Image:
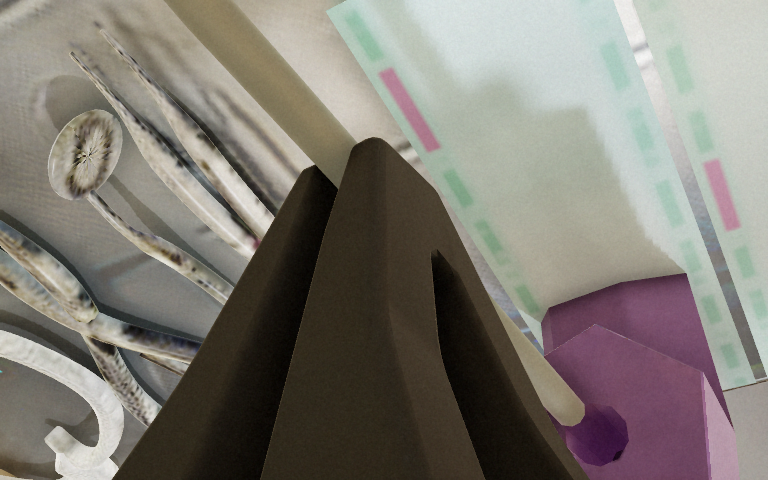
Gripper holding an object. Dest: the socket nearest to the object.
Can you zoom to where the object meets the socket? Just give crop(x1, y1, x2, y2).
crop(520, 330, 670, 480)
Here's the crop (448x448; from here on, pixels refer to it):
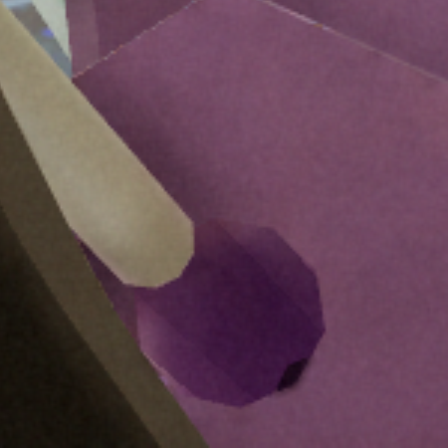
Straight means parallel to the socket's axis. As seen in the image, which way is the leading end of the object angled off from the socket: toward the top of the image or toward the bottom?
bottom
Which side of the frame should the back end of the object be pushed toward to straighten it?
Right
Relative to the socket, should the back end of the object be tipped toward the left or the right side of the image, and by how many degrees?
Toward the right side, 5 degrees
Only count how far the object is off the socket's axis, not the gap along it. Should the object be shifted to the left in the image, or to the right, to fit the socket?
It should be shifted to the right.
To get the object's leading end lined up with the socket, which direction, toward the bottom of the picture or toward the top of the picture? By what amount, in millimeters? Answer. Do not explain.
Down, 1.8 mm
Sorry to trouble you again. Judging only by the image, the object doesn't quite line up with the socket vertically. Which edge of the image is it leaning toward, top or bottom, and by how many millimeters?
Top, 1.8 mm
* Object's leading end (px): (155, 250)
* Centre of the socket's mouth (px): (227, 311)
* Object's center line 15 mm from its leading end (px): (40, 122)
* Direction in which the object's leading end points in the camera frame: [0.55, 0.58, 0.60]
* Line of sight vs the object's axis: 35°
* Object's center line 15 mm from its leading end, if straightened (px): (68, 166)
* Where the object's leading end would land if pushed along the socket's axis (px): (192, 285)
